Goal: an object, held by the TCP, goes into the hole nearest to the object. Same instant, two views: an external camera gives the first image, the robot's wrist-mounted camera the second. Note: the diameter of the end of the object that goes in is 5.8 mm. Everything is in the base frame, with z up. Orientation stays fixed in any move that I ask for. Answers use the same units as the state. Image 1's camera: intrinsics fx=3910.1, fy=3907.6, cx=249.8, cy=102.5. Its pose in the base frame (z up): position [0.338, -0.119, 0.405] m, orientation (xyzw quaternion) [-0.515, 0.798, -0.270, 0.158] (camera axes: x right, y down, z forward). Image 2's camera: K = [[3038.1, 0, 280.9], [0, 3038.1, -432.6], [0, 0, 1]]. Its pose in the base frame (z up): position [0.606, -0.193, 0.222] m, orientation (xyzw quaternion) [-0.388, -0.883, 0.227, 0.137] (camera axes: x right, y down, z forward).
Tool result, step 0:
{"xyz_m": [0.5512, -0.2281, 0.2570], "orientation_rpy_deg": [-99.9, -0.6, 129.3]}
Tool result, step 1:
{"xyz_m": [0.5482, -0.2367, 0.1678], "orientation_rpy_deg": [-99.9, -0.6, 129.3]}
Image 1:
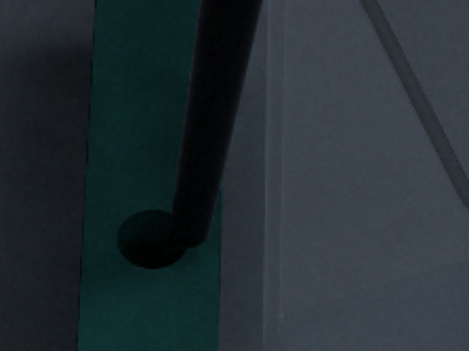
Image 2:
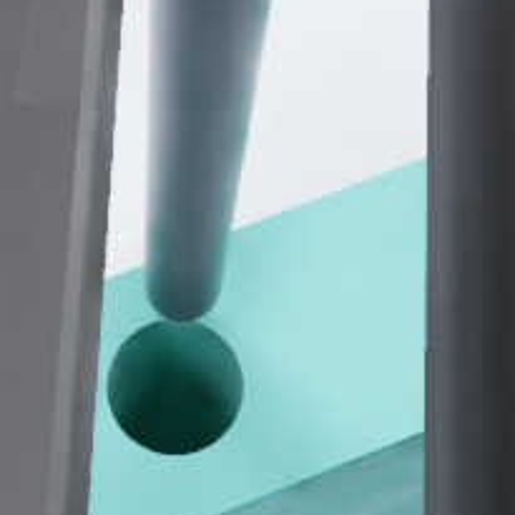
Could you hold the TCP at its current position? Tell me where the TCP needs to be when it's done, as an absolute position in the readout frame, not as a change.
[0.5482, -0.2367, 0.1678]
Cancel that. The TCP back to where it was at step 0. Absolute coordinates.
[0.5512, -0.2281, 0.2570]
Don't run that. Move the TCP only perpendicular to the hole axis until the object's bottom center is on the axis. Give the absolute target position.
[0.5516, -0.2339, 0.1678]
